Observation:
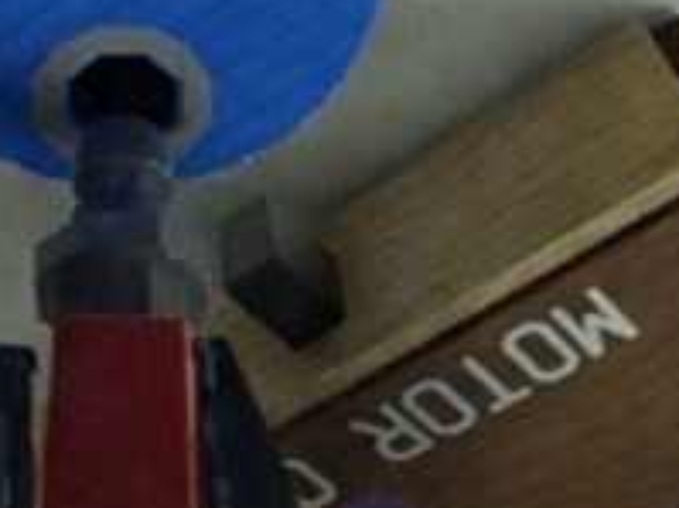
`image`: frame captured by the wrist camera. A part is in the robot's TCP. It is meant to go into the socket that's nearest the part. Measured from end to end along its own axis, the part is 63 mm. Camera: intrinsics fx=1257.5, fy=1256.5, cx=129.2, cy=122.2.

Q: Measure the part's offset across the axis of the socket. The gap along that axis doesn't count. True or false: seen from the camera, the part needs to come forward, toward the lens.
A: True
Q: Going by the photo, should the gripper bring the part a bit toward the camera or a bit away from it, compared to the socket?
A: A bit toward the camera, 3.6 mm.
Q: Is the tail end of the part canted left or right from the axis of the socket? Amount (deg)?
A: 1 degree left
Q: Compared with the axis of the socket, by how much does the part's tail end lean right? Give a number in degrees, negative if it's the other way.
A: -1
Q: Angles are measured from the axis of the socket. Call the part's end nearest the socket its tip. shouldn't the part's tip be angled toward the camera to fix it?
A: no
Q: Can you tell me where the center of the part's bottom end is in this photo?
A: (123, 140)
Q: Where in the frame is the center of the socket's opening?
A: (122, 103)
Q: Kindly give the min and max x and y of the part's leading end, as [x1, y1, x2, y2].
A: [81, 111, 165, 168]
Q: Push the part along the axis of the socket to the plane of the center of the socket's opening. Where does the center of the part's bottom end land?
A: (123, 127)
